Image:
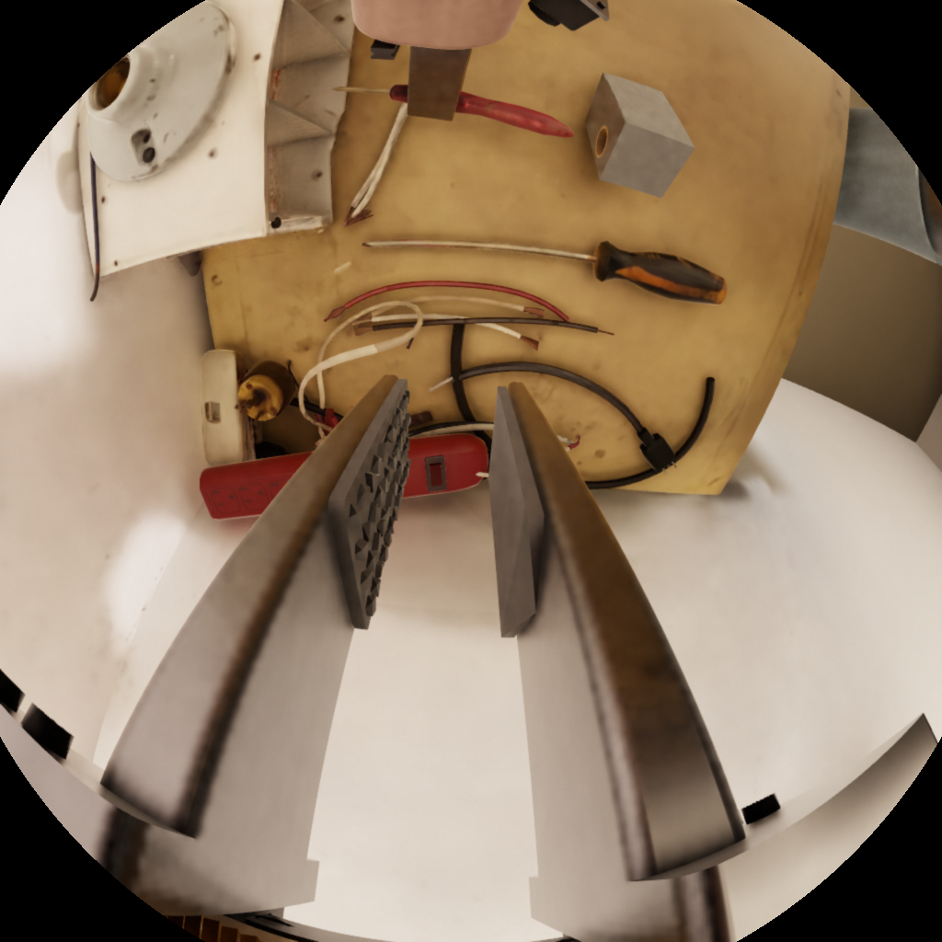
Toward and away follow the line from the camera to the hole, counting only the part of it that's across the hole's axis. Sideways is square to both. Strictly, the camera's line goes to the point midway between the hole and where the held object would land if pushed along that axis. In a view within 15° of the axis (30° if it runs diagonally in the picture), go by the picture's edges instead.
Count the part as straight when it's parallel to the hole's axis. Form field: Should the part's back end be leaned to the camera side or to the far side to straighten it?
The back end should be leaned 3.8° to the far side.
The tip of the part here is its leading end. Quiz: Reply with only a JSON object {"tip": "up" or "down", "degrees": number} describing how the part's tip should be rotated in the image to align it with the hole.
{"tip": "up", "degrees": 9.5}
